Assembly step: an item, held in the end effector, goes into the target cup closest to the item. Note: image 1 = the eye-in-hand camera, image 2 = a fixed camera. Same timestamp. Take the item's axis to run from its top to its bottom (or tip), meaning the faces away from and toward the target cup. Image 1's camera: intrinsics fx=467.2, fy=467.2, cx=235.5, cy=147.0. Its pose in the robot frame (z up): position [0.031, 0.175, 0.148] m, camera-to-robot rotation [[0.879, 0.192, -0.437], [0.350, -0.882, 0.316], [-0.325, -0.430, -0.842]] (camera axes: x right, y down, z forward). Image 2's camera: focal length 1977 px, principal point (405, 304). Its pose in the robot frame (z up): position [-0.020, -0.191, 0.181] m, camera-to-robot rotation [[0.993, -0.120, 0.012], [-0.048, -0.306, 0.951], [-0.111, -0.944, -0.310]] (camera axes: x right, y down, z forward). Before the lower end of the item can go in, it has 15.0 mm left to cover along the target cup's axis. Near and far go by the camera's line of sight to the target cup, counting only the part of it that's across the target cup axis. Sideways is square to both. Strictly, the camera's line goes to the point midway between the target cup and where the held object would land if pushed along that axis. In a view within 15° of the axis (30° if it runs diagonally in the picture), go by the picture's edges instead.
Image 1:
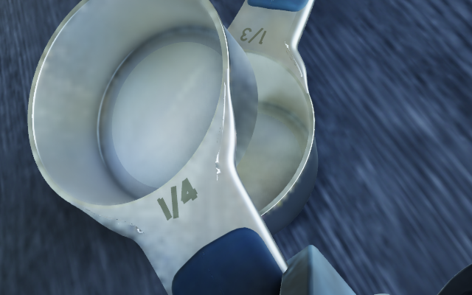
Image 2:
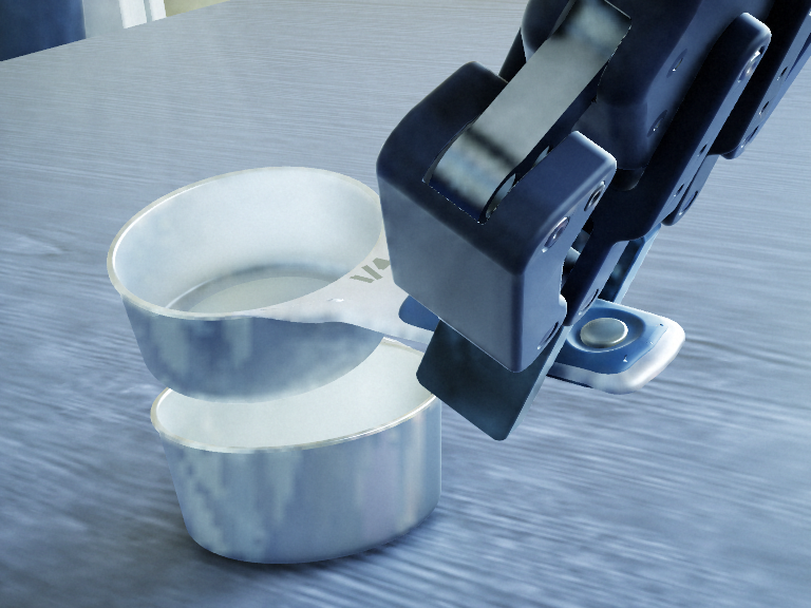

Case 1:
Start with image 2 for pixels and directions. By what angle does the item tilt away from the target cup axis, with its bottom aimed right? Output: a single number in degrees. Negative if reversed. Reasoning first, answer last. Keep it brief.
Bottom at (267, 333)
20 mm back along its center line: (251, 256)
If it were straight, that would be at (254, 246)
The difference has a component of 4.4 px left
At about 4.68 px/mm, that's 4.4 / 4.68 = 0.9 mm
Its top leans asin(0.9 / 20) = 3° that way, so its bottom points right
So: +3
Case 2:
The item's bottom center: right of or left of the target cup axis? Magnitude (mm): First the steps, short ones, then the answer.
Bottom at (267, 333), target cup at (298, 390)
Gap along the axis ≈ 15.0 mm
Pushed straight in, it lands at (276, 397)
Its miss has a component of 22.7 px left
Scale that way ≈ 4.52 px/mm
Offset = 22.7 / 4.52 = 5.0 mm
So: Left, 5.0 mm
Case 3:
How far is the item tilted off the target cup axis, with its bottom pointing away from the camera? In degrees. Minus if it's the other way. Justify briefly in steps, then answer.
If it were straight, the item would be seen about 72° from end-on
It's seen about 57° from end-on
Its top leans 72 - 57 = 15° closer to the camera, so its bottom points farther from the camera
So: +15
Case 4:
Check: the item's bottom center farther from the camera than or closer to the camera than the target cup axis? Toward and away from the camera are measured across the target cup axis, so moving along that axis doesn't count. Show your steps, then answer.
Image 2: bottom at (267, 333), target cup at (298, 390)
Image 1: bottom at (173, 114), target cup at (209, 133)
Let g be the gap along the axis, d the offset away from image 2's camera, and s the offset to the right in image 2
s ≈ -5.0 mm
In image 2 it looks 13.3 mm out along the axis: 0.94 g + 0.34 d = 13.3
In image 1 it looks -4.7 mm across the axis (right is positive): 0.8 d + 0.59 s = -4.7
Solving: g = 14.9 mm, d = -2.2 mm
So: Closer
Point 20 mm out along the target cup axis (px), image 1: (183, 100)
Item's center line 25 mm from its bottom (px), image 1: (116, 86)
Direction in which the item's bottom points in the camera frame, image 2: [0.13, 0.83, 0.54]
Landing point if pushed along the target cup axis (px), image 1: (193, 137)
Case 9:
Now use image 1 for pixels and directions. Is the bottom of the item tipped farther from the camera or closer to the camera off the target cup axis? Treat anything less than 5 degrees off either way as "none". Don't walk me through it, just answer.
Farther
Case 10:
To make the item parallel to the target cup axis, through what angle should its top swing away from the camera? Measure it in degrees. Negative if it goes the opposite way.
+6
